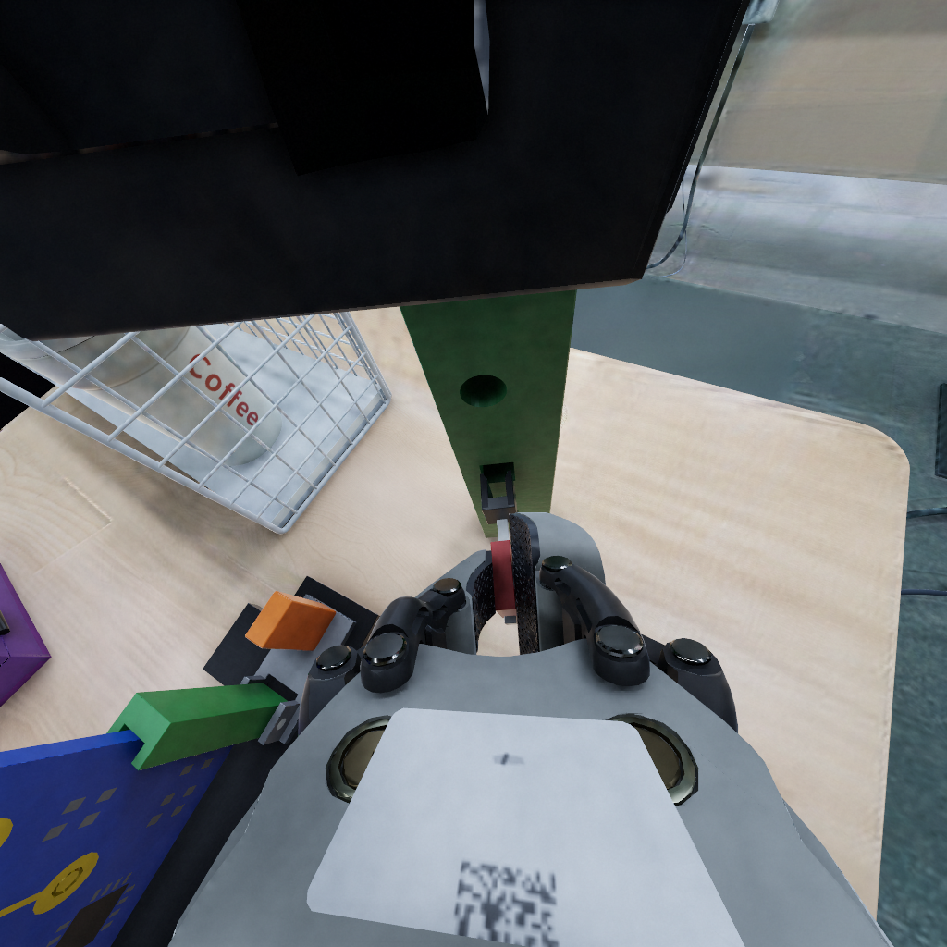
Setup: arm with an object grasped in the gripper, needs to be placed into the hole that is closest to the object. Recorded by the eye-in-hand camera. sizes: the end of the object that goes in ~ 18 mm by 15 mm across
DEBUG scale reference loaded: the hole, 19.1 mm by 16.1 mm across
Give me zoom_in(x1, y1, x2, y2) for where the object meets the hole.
zoom_in(380, 430, 590, 640)
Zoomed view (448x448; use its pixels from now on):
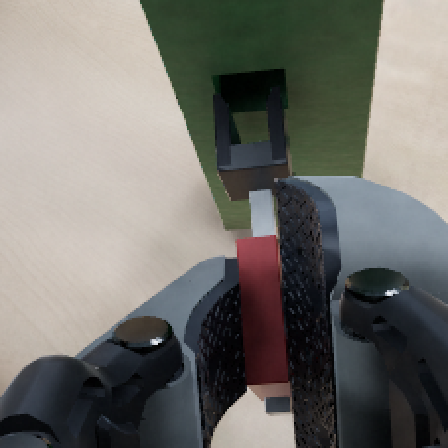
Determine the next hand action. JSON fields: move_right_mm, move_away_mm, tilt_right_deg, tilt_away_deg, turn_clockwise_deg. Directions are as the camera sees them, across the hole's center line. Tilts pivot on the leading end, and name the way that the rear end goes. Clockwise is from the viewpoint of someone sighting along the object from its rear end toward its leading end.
{"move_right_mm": 0.3, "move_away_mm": -3.6, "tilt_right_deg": 0, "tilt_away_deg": 1, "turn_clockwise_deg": 3}
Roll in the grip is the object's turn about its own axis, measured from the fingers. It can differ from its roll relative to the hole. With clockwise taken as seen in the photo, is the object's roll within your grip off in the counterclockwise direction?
Yes
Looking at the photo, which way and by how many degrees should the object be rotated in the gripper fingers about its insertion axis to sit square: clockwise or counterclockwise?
clockwise, 5°
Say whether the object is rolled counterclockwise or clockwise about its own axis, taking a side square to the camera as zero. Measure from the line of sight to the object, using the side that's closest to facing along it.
Counterclockwise
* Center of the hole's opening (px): (251, 92)
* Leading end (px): (251, 107)
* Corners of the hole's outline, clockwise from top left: (211, 75), (285, 68), (288, 108), (221, 114)
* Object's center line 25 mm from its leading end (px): (259, 210)
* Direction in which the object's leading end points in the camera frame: [-0.04, -0.87, 0.49]
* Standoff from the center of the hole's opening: 2.0 mm
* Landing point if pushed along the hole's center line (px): (250, 99)
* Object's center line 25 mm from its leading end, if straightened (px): (259, 210)
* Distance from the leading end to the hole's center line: 3.6 mm
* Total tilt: 1°
